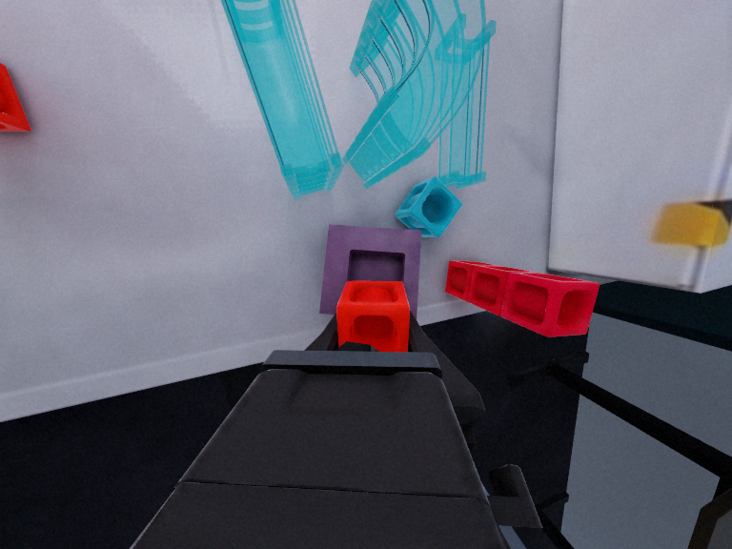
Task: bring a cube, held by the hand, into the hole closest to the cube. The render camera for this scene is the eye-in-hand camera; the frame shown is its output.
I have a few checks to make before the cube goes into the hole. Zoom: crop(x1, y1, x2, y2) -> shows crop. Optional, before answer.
crop(260, 230, 480, 450)
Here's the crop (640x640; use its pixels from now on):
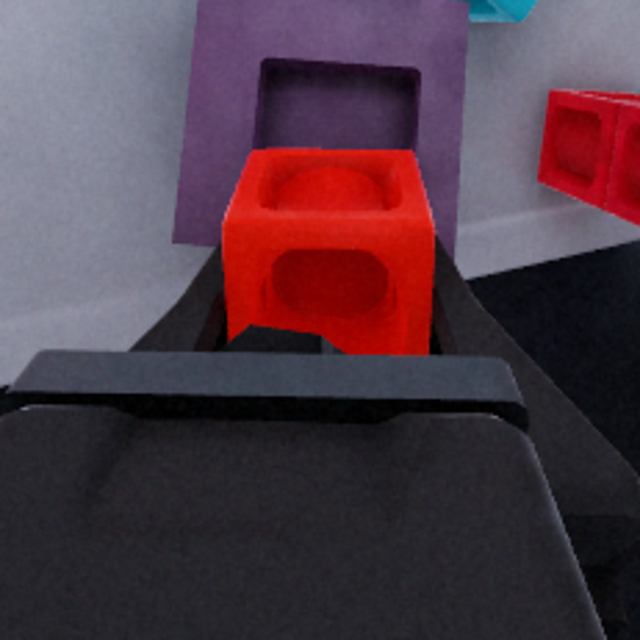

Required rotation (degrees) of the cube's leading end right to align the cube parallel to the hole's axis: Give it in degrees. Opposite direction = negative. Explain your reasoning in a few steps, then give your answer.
Leading end at x=332, y=220
30 mm back along its center line: x=329, y=280
If it were straight, that would be at x=330, y=224
The difference has a component of 1.4 px left
At about 4.28 px/mm, that's 1.4 / 4.28 = 0.3 mm
Its back end leans asin(0.3 / 30) = 1° that way, so its leading end points right
So: -1

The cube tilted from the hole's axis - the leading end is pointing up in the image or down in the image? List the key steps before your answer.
Leading end at x=332, y=220
30 mm back along its center line: x=329, y=280
If it were straight, that would be at x=330, y=224
The difference has a component of 56.3 px down in the image
At about 4.34 px/mm, that's 56.3 / 4.34 = 13.0 mm
Its back end leans asin(13.0 / 30) = 26° that way, so its leading end points up in the image
So: Up

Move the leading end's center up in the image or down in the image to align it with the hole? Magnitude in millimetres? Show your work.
Leading end at x=332, y=220, hole at x=334, y=142
Gap along the axis ≈ 9.7 mm
Pushed straight in, it lands at x=332, y=219
Its miss has a component of 77.2 px down in the image
Scale that way ≈ 3.36 px/mm
Offset = 77.2 / 3.36 = 23.0 mm
So: Up, 23.0 mm

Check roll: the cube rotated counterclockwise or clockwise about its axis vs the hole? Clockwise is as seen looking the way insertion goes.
Counterclockwise

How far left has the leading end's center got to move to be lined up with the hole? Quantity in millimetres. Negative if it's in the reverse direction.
-0.7
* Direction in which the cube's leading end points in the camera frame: [0.06, -0.33, 0.94]
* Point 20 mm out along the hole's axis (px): x=333, y=135
